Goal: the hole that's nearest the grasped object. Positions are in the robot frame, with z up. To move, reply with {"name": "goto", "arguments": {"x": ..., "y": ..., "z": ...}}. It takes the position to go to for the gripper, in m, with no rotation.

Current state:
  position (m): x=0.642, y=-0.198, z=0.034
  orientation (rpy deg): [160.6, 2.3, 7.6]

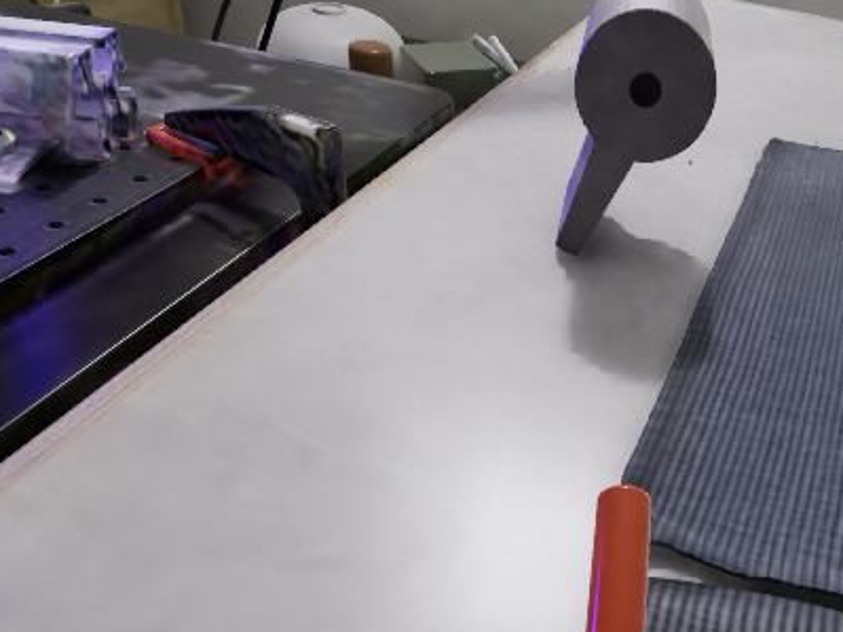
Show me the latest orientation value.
[160.6, 2.3, 7.6]
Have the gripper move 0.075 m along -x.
{"name": "goto", "arguments": {"x": 0.567, "y": -0.198, "z": 0.034}}
